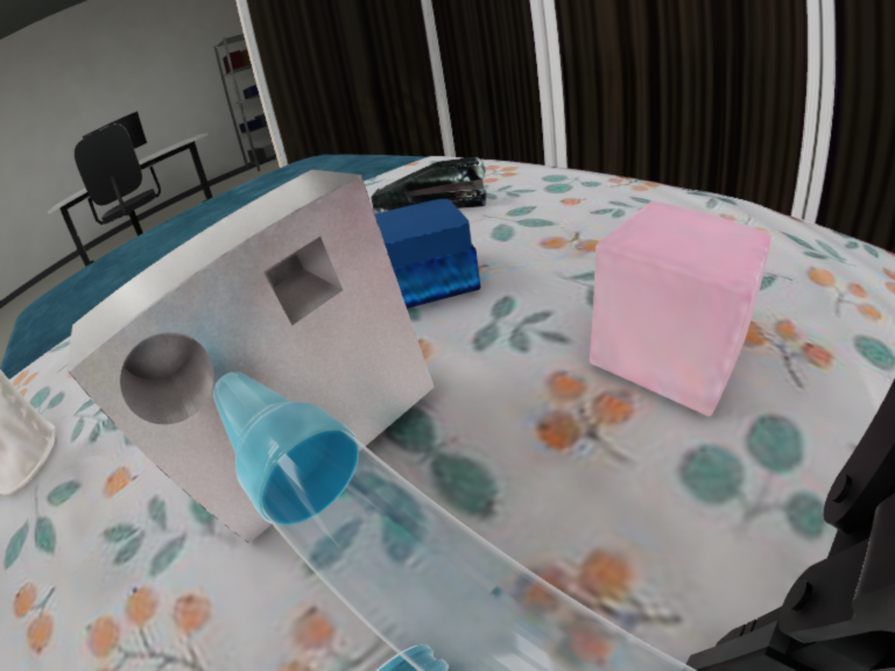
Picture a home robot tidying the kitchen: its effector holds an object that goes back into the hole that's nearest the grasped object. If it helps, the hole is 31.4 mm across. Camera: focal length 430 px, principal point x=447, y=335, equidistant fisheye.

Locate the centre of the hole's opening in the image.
x=167, y=380
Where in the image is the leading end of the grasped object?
x=229, y=388
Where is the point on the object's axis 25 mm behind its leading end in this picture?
x=269, y=433
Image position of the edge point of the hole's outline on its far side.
x=188, y=418
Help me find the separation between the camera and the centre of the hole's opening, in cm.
14.2 cm
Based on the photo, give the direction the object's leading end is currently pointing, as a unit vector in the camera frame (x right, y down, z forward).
[-0.75, -0.41, 0.51]
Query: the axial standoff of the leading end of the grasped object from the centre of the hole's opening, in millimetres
8.3
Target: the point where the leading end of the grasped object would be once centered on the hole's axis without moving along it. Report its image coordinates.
x=172, y=393
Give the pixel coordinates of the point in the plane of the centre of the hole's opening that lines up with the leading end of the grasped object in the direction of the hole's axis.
x=222, y=376
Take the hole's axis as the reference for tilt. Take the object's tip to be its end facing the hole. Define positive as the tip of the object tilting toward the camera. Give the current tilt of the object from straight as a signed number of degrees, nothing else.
7
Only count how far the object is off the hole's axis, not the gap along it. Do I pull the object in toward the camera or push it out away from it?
Pull it in toward the camera, 8.2 mm.
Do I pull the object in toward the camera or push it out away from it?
Pull it in toward the camera, 8.2 mm.
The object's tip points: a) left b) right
a
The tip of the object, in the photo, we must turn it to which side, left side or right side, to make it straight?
right
